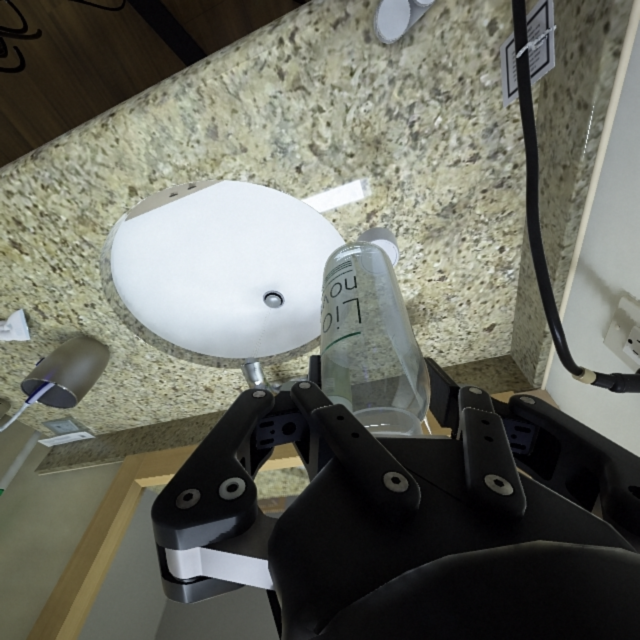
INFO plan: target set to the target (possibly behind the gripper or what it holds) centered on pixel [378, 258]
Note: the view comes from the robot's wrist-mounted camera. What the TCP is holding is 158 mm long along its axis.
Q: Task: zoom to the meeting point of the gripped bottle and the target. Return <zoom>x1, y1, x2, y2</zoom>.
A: <zoom>260, 200, 460, 400</zoom>
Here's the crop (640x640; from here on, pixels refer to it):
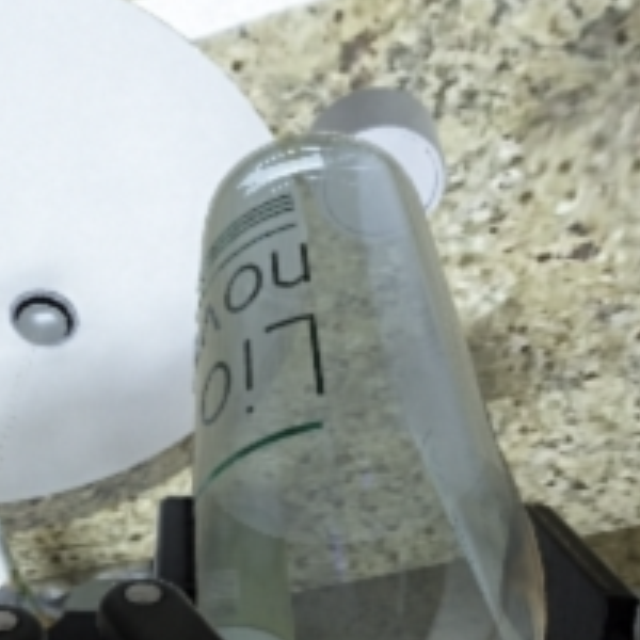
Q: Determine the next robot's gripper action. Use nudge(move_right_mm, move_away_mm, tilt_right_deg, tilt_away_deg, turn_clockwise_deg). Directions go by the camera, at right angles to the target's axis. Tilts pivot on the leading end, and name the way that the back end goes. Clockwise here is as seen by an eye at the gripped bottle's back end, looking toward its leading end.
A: nudge(19.2, -2.8, 1, -5, 0)
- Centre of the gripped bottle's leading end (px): [310, 224]
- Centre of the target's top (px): [380, 186]
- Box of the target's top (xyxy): [315, 124, 446, 242]
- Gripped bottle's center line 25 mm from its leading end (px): [319, 285]
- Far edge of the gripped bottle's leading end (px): [331, 301]
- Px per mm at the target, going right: 4.0
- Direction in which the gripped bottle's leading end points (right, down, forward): [0.02, -0.71, 0.71]
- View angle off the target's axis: 29°
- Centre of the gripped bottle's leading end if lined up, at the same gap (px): [383, 195]
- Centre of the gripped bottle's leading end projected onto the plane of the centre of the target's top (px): [309, 214]
